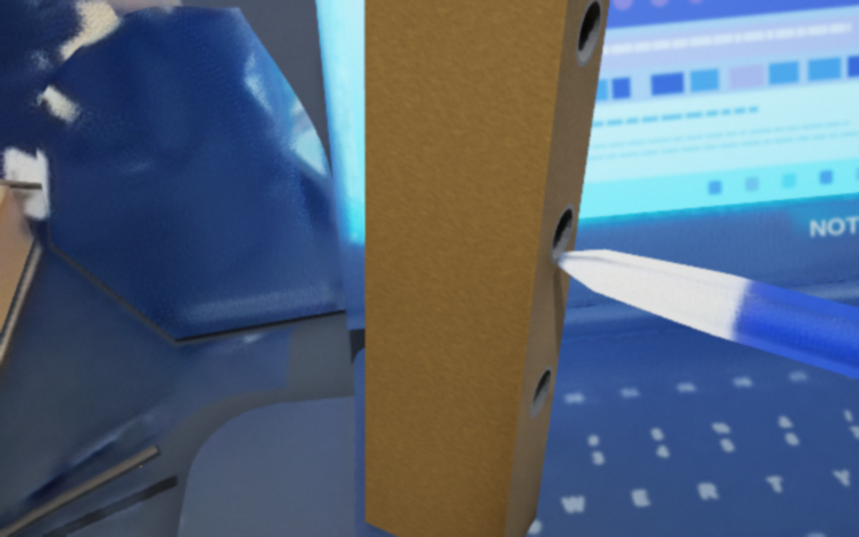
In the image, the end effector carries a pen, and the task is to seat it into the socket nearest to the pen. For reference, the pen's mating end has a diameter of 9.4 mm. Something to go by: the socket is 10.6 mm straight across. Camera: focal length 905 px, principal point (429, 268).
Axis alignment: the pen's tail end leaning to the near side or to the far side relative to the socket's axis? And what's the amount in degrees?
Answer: 2° to the near side
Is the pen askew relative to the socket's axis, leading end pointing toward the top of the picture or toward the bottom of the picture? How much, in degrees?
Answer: 1° down
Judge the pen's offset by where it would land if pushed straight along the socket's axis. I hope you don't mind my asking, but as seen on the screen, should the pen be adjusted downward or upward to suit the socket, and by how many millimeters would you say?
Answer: Upward, 5 mm
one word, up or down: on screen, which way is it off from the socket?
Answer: down
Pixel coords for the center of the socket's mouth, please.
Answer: (562, 233)
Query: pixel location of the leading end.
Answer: (561, 259)
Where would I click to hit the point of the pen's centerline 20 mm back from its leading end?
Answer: (659, 287)
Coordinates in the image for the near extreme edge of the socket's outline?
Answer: (555, 231)
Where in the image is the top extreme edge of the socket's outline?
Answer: (570, 208)
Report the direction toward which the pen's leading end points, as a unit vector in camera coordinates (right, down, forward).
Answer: [-0.87, -0.27, 0.42]
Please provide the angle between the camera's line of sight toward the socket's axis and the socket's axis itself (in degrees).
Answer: 75
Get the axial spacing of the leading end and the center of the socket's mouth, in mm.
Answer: 1
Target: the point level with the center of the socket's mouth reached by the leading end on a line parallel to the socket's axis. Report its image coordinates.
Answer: (554, 257)
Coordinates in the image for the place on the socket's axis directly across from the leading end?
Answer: (569, 235)
